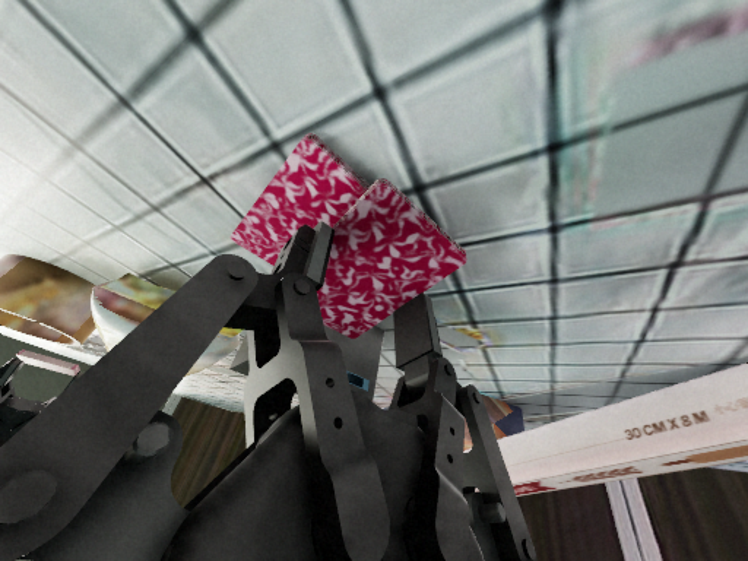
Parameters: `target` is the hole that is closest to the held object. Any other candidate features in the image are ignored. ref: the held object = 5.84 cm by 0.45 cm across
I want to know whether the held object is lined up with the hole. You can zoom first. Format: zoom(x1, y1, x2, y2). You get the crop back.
zoom(100, 110, 490, 500)
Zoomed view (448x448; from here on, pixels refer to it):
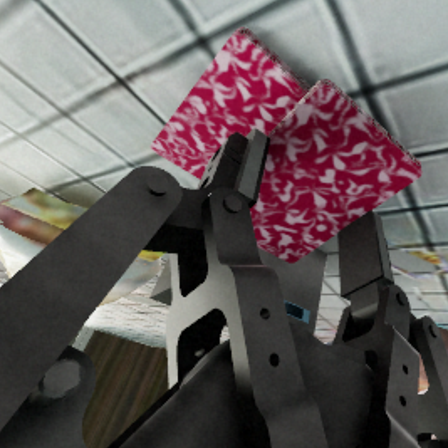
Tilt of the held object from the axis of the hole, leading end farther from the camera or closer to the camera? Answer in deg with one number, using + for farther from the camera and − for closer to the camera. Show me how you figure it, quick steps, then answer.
Leading end at (248, 239)
50 mm back along its center line: (312, 185)
If it were straight, that would be at (309, 206)
The difference has a component of 12.6 px farther from the camera
At about 1.65 px/mm, that's 12.6 / 1.65 = 7.6 mm
Its rear end leans asin(7.6 / 50) = 9° that way, so its leading end points closer to the camera
Answer: -9
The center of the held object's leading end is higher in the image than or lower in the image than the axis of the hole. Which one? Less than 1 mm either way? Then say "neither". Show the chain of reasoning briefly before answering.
Leading end at (248, 239), hole at (263, 297)
Gap along the axis ≈ 22.5 mm
Pushed straight in, it lands at (228, 249)
Its miss has a component of 57.6 px up in the image
Scale that way ≈ 1.77 px/mm
Offset = 57.6 / 1.77 = 32.5 mm
Answer: higher
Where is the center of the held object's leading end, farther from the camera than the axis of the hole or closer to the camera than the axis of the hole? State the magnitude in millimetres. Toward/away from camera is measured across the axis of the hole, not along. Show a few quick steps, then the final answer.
Leading end at (248, 239), hole at (263, 297)
Gap along the axis ≈ 22.5 mm
Pushed straight in, it lands at (228, 249)
Its miss has a component of 18.7 px closer to the camera
Scale that way ≈ 1.56 px/mm
Offset = 18.7 / 1.56 = 12.0 mm
Answer: closer, 12.0 mm
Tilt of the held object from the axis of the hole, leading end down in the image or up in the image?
down
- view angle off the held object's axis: 45°
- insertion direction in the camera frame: [-0.65, 0.36, 0.67]
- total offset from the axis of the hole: 34.7 mm
